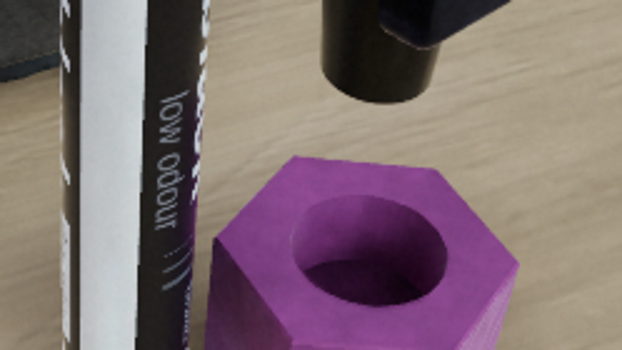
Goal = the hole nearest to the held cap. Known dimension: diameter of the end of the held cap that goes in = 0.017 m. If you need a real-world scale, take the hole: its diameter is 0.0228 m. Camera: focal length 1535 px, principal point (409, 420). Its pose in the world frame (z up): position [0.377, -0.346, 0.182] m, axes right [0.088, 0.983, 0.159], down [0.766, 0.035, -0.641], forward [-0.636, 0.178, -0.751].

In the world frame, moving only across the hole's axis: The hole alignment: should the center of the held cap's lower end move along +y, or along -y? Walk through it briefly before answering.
Move right ≈ 3.6 mm, along [0.19, 0.98, 0.00]
Move farther from the camera ≈ -7.0 mm, along [-0.98, 0.19, 0.00]
y: 3.6 × 0.98 + -7.0 × 0.19 = 2.2 mm
Answer: +y

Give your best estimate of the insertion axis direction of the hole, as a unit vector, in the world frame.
[0.00, 0.00, -1.00]

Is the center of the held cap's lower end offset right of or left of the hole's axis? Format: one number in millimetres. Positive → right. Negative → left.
-3.6

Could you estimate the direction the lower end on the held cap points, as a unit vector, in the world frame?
[-0.01, 0.01, -1.00]

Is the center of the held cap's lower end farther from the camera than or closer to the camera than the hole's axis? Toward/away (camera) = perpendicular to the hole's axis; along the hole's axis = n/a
Farther

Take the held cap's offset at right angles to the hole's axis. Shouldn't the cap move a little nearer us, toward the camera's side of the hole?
Yes
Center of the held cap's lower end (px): (376, 69)
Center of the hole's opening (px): (369, 248)
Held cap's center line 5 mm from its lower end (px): (381, 38)
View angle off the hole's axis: 47 degrees
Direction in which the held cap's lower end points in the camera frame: [-0.15, 0.64, 0.76]
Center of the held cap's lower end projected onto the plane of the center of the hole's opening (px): (351, 212)
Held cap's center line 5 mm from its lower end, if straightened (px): (381, 38)
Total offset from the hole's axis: 7.8 mm
